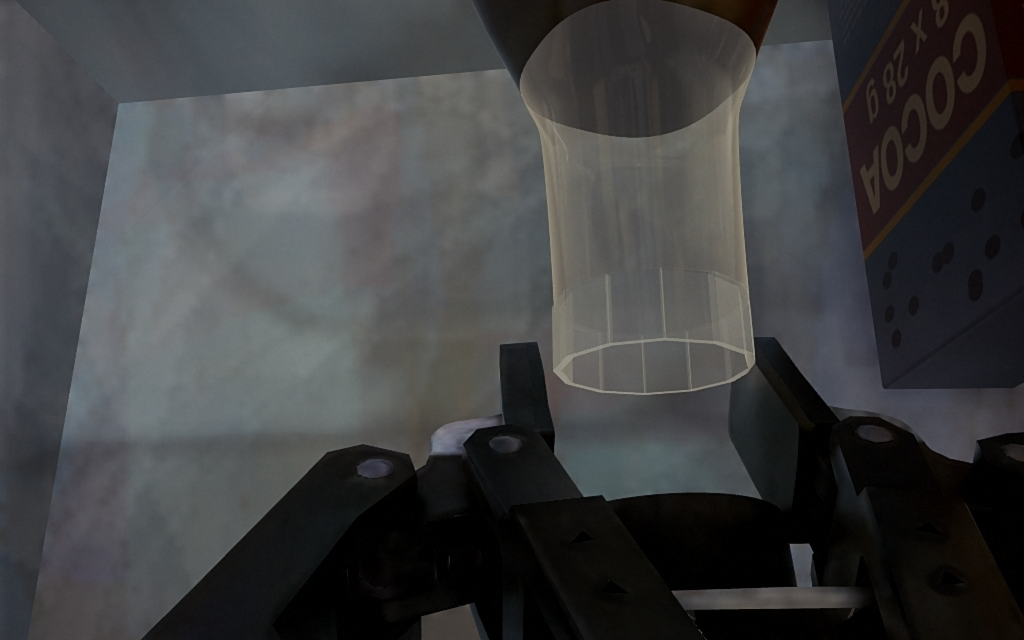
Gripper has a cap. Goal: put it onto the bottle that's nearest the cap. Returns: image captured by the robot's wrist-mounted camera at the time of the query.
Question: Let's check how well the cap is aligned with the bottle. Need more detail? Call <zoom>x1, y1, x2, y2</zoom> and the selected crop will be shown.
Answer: <zoom>480, 170, 910, 600</zoom>
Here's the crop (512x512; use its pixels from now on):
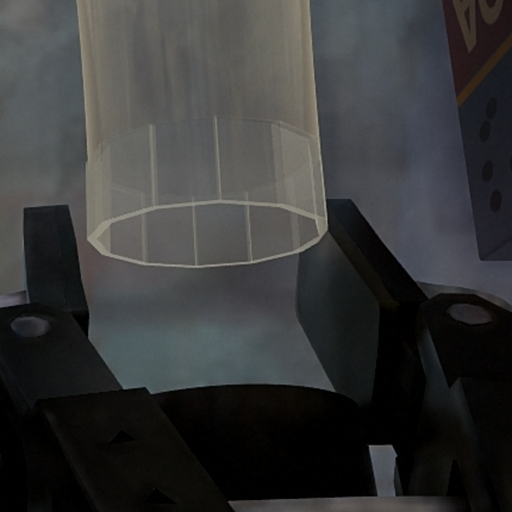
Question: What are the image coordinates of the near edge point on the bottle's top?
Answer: (205, 201)
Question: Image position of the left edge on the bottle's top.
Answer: (88, 243)
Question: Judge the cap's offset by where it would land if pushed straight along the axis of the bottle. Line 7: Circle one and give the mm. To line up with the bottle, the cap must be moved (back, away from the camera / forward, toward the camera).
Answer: Forward, toward the camera, 2.3 mm
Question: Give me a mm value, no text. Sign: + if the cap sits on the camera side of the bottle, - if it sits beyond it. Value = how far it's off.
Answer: -2.3
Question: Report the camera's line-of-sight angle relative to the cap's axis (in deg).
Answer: 76
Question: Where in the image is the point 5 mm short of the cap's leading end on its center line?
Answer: (217, 460)
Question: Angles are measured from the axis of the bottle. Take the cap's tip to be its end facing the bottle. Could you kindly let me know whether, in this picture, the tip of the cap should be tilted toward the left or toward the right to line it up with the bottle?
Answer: The tip should be tilted toward the right.
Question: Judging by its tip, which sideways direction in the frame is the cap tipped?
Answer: Left
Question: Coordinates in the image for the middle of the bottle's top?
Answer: (206, 237)
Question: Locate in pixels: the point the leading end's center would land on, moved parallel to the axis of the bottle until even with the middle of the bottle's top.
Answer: (203, 242)
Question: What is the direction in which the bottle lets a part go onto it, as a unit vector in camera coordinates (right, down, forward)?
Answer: [0.00, -0.94, 0.33]
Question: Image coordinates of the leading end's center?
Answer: (213, 425)
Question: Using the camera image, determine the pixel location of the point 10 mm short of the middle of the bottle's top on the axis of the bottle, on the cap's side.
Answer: (210, 304)
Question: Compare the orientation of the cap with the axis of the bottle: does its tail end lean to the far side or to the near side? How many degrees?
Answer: 8 deg to the near side
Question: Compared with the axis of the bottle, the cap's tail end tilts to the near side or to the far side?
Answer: near side
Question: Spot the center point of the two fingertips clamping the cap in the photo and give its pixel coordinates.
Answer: (181, 258)
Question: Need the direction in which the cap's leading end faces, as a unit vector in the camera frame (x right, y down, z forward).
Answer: [-0.04, -0.89, 0.46]
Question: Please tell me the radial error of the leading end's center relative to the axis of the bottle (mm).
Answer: 2.3
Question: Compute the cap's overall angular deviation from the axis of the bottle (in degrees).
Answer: 8
